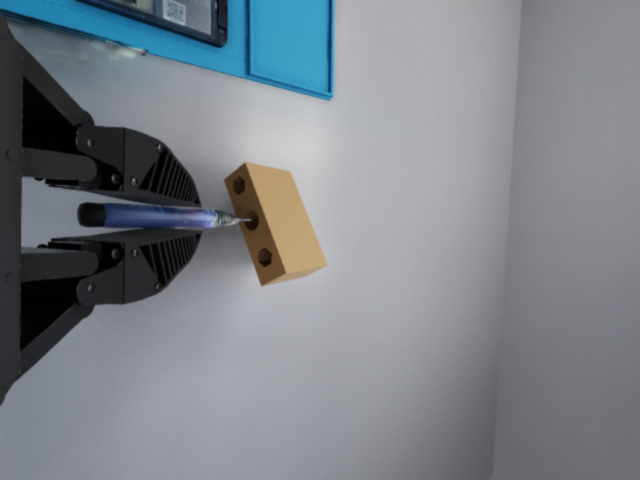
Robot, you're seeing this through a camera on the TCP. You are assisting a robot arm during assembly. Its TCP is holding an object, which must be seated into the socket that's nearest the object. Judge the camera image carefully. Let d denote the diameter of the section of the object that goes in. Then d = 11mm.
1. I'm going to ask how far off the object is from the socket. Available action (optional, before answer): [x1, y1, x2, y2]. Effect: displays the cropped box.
[170, 170, 270, 270]
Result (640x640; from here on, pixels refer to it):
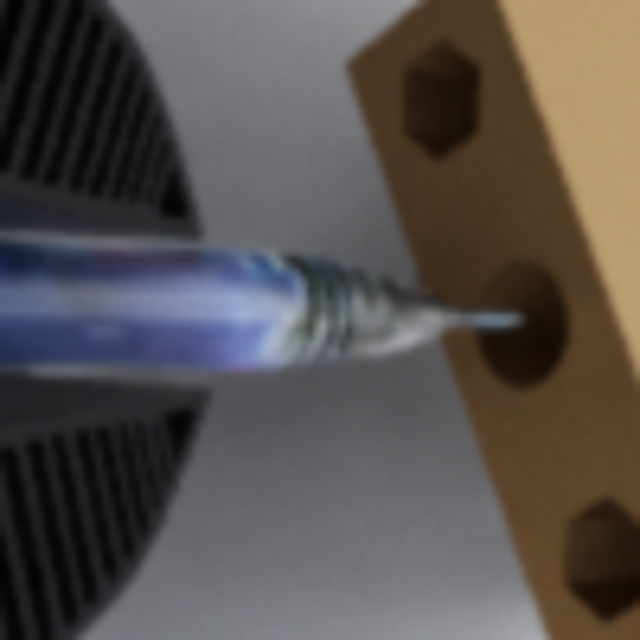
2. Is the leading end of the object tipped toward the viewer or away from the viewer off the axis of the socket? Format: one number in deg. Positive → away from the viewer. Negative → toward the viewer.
-7.4
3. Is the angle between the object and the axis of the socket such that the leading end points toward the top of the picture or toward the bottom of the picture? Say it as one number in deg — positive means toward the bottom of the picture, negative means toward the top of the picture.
0.6
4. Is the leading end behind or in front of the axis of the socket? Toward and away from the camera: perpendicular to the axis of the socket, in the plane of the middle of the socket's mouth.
In front
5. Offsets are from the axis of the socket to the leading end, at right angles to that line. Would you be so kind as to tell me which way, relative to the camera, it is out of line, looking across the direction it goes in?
Toward the camera
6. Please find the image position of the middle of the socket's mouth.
[521, 324]
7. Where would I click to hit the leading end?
[521, 319]
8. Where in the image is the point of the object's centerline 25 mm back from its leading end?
[309, 312]
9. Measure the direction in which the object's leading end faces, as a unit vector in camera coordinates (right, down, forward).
[0.65, -0.02, 0.76]
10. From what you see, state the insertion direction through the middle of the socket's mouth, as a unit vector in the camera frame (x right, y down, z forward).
[0.55, -0.04, 0.83]
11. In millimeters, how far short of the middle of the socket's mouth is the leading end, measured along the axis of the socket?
1.9 mm
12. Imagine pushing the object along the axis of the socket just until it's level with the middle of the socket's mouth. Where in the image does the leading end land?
[534, 319]
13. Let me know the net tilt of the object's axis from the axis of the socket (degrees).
7.5
